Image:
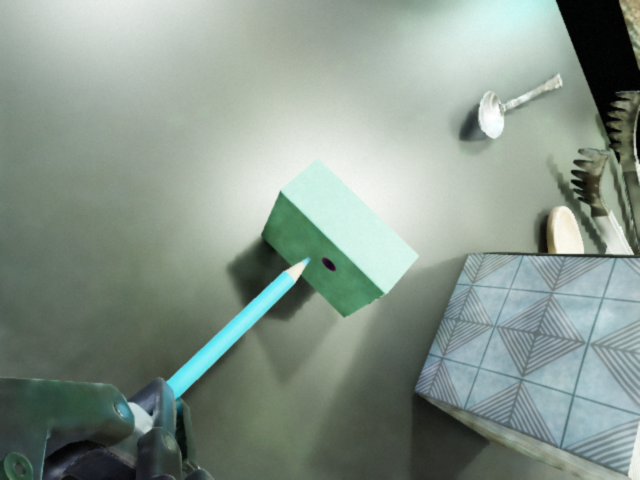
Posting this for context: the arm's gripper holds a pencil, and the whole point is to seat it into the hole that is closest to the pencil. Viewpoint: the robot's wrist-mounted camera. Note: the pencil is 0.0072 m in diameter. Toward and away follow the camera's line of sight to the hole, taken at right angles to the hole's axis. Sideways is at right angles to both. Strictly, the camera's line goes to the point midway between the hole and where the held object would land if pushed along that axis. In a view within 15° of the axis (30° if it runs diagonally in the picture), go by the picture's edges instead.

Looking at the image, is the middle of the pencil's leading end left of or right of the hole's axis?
Left
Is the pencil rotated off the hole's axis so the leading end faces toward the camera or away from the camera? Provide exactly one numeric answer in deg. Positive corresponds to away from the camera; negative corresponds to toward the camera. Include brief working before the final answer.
If it were straight, the pencil would be seen about 66° from end-on
It's seen about 63° from end-on
Its rear end leans 66 - 63 = 3° toward the camera, so its leading end points away from the camera
So: +3
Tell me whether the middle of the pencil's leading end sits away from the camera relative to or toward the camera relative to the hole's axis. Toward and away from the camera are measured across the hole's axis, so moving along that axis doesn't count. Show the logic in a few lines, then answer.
Leading end at [309, 257], hole at [328, 264]
Gap along the axis ≈ 5.4 mm
Pushed straight in, it lands at [317, 250]
Its miss has a component of 2.1 px toward the camera
Scale that way ≈ 0.92 px/mm
Offset = 2.1 / 0.92 = 2.3 mm
So: Toward
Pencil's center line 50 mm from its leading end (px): [229, 335]
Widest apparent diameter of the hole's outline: 17 px
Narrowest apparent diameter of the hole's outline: 7 px
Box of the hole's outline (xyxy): [322, 257, 335, 270]
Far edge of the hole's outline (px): [326, 266]
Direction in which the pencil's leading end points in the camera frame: [0.63, -0.60, 0.49]
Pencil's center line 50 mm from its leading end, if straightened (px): [228, 337]
